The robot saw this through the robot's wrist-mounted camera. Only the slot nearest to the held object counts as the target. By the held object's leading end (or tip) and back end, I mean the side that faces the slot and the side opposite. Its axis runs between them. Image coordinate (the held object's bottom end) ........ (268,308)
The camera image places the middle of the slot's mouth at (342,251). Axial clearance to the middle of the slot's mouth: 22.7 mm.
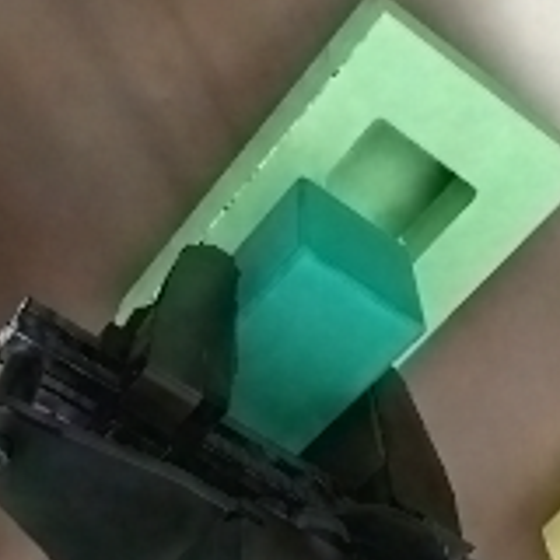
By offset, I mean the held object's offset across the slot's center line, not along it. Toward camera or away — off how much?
1.7 mm away from the camera.
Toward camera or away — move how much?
1.7 mm toward the camera.
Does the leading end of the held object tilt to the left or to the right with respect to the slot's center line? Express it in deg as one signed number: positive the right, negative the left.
1
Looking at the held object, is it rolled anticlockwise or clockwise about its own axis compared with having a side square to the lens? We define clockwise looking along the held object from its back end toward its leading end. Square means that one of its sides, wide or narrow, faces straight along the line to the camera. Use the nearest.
Clockwise
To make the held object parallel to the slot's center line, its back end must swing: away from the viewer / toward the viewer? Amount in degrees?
4° toward
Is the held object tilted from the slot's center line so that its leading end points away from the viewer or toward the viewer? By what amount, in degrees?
4° toward
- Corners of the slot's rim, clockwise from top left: (378,114), (481,191), (311,371), (214,306)
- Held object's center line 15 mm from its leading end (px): (266,350)
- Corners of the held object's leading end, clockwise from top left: (301,171), (413,248), (239,426), (135,363)
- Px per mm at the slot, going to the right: 4.3
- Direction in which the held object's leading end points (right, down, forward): [0.07, -0.46, 0.88]
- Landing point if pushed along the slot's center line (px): (269,260)
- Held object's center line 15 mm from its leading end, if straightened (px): (266,345)
